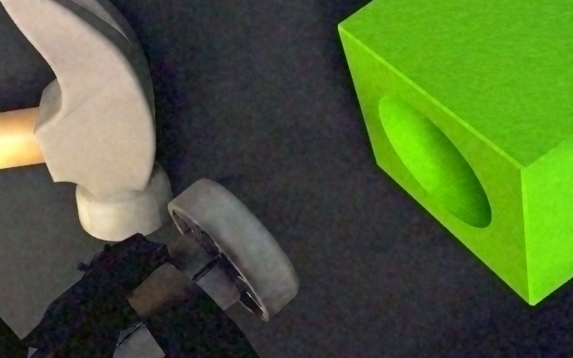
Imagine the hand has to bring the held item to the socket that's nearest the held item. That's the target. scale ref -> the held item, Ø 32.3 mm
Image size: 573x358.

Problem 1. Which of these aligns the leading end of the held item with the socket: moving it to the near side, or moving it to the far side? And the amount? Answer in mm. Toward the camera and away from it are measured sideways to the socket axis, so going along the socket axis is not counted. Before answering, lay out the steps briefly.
Leading end at [250, 232], socket at [431, 161]
Gap along the axis ≈ 40.9 mm
Pushed straight in, it lands at [401, 125]
Its miss has a component of 0.4 px to the far side
Scale that way ≈ 1.45 px/mm
Offset = 0.4 / 1.45 = 0.3 mm
Answer: 0.3 mm to the near side
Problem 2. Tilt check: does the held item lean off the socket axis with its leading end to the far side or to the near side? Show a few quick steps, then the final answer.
If it were straight, the held item would be seen about 85° from end-on
It's seen about 78° from end-on
Its tail end leans 85 - 78 = 7° to the near side, so its leading end points to the far side
Answer: far side
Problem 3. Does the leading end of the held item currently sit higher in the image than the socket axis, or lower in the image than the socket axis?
higher
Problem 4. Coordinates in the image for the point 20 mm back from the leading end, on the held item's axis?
[180, 292]
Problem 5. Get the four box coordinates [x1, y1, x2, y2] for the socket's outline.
[378, 96, 491, 227]
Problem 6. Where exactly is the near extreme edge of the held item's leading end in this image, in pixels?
[261, 220]
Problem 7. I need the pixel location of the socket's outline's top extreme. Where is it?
[381, 98]
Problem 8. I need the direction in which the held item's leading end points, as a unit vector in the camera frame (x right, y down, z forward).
[0.76, -0.61, 0.20]
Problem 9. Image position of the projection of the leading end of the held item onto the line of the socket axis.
[278, 271]
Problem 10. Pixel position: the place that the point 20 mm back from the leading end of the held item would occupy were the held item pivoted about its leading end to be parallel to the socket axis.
[175, 285]
